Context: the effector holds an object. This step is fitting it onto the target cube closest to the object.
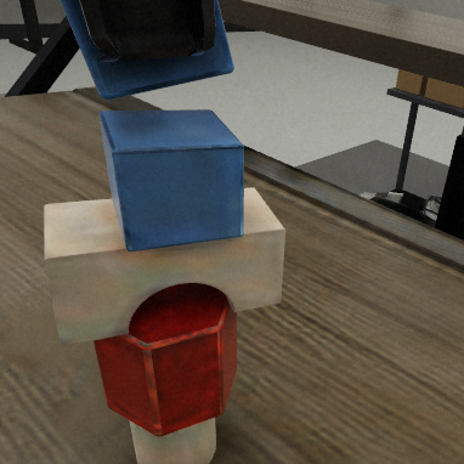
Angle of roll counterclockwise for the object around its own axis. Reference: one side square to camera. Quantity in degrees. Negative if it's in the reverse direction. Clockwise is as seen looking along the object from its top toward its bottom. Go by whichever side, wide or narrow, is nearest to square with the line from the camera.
4
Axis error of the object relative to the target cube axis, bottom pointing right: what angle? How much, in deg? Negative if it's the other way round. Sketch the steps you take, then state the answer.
Bottom at (162,75)
10 mm back along its center line: (148,32)
If it were straight, that would be at (159,32)
The difference has a component of 10.8 px left
At about 4.55 px/mm, that's 10.8 / 4.55 = 2.4 mm
Its top leans asin(2.4 / 10) = 14° that way, so its bottom points right
Final answer: 14
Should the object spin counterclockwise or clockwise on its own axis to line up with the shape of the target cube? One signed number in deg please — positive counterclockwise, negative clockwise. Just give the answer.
2
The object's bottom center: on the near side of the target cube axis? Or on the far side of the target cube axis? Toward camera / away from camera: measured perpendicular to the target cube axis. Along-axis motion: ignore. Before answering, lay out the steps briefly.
Bottom at (162,75), target cube at (169,126)
Gap along the axis ≈ 11.2 mm
Pushed straight on, it lands at (166,119)
Its miss has a component of 7.1 px to the far side
Scale that way ≈ 1.26 px/mm
Offset = 7.1 / 1.26 = 5.6 mm
Final answer: far side
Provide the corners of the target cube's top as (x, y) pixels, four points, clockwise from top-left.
(97,109), (213,108), (245,144), (110,151)
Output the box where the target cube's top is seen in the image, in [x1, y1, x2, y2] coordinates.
[97, 108, 245, 151]
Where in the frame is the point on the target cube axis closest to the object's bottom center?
(165,81)
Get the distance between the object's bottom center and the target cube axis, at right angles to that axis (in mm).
5.7 mm
